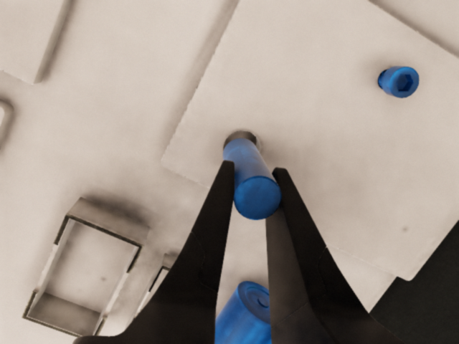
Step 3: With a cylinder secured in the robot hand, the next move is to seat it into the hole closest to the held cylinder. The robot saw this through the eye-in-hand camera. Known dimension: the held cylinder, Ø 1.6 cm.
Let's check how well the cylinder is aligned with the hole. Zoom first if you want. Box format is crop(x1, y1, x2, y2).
crop(160, 100, 280, 220)
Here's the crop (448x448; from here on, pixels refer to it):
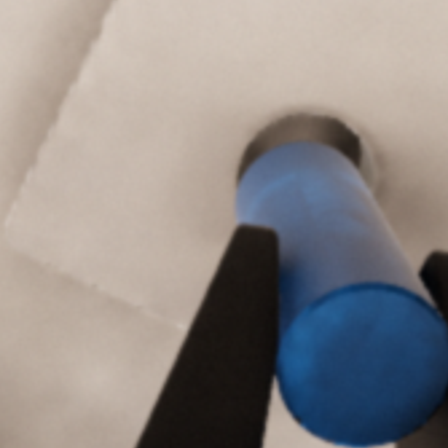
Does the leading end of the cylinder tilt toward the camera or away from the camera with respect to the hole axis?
Toward
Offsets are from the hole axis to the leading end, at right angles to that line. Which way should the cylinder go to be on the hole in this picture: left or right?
right
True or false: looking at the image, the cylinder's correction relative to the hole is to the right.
True
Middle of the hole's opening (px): (306, 182)
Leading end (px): (300, 203)
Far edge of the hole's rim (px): (326, 244)
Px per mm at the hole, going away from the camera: 7.7
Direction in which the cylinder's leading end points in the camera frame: [-0.09, -0.34, 0.94]
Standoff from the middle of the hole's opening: 7.4 mm
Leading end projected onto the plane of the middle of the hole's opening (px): (295, 187)
